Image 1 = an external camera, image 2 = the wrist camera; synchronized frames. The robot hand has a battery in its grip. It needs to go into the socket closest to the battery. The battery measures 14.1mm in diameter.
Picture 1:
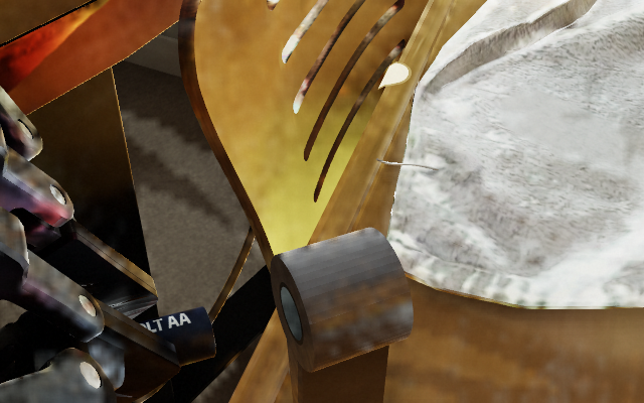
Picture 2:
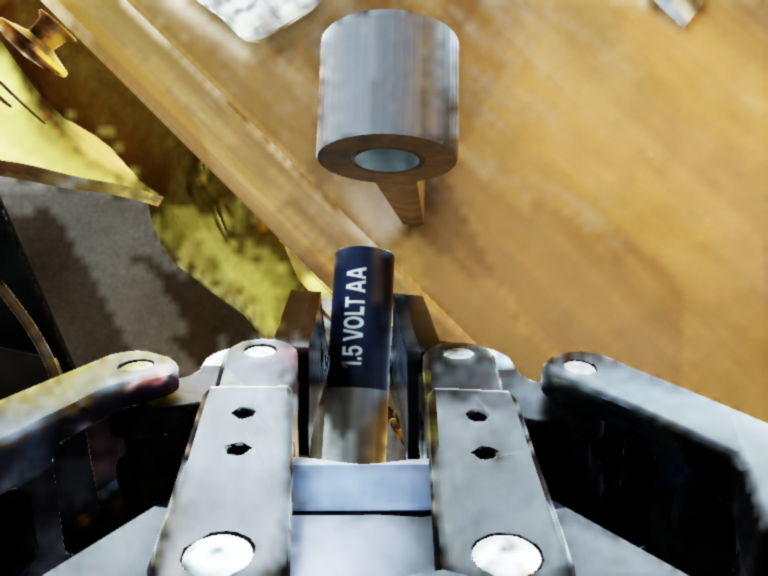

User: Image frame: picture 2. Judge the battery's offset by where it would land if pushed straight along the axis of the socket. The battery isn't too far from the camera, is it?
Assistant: Yes, it is.
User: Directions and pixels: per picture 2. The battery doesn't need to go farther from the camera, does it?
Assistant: No, it doesn't.
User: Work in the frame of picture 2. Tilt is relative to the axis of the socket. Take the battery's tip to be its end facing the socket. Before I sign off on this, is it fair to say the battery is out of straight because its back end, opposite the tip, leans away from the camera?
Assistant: No
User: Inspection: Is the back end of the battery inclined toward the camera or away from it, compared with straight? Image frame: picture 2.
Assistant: The back end is inclined 3° toward the camera.
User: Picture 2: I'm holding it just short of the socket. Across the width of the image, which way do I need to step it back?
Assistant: To the right.
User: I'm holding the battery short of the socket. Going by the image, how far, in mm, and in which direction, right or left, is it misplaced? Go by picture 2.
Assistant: 5 mm, left
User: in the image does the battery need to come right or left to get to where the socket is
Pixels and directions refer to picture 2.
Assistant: right
